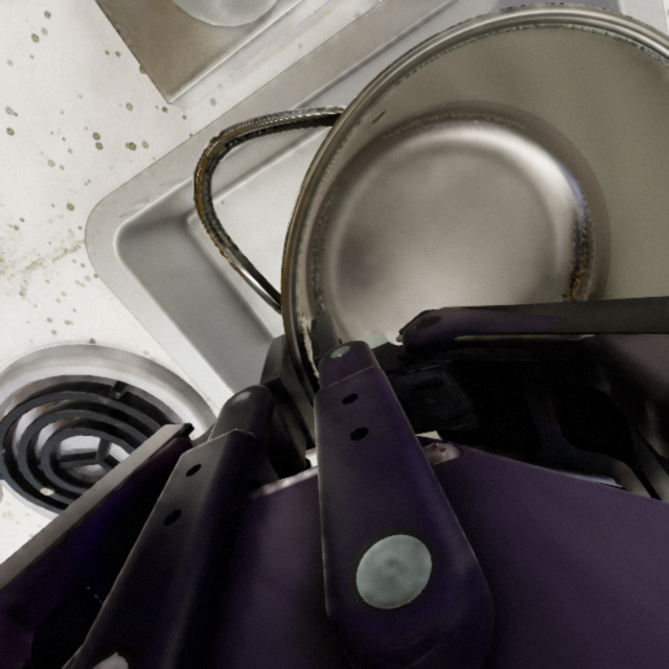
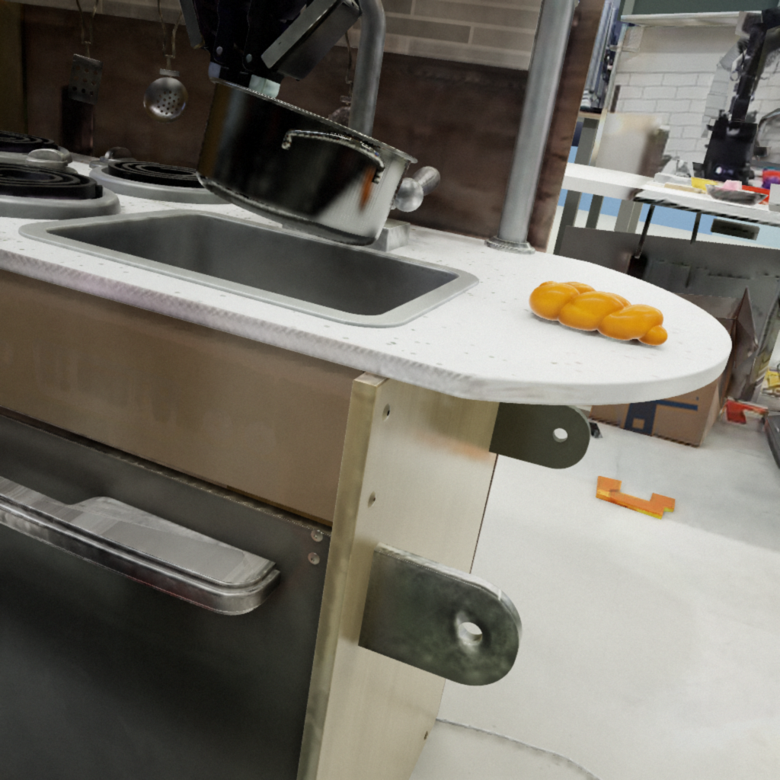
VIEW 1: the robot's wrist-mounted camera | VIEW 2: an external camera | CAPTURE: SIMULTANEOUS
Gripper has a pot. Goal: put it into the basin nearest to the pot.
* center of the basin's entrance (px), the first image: (403, 263)
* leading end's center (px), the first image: (446, 270)
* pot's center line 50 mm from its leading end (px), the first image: (507, 285)
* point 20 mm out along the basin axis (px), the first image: (411, 277)
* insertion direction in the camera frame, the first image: [-0.03, -0.45, 0.89]
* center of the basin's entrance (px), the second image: (265, 253)
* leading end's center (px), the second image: (285, 217)
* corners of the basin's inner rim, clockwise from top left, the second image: (33, 228), (197, 211), (465, 274), (372, 318)
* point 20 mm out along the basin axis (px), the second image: (267, 222)
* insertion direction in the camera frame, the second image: [-0.15, 0.92, 0.36]
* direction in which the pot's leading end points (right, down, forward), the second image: [-0.35, 0.90, 0.26]
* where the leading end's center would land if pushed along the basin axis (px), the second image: (281, 258)
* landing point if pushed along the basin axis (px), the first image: (431, 253)
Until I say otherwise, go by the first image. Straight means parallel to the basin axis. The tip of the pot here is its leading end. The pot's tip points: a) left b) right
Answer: a
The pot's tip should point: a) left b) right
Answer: b
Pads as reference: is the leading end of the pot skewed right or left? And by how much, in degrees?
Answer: left, 3 degrees
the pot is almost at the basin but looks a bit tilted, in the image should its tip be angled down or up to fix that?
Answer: its tip should be angled up.
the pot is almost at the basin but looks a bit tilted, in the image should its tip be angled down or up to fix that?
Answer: its tip should be angled up.
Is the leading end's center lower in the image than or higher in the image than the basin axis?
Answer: higher
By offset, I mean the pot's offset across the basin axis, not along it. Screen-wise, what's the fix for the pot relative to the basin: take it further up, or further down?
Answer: Take it further down on the screen.
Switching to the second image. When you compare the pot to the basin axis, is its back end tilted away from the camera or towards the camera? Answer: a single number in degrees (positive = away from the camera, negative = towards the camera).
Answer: 3
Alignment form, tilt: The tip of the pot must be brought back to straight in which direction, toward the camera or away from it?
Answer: The tip must be brought back 3° away from the camera.
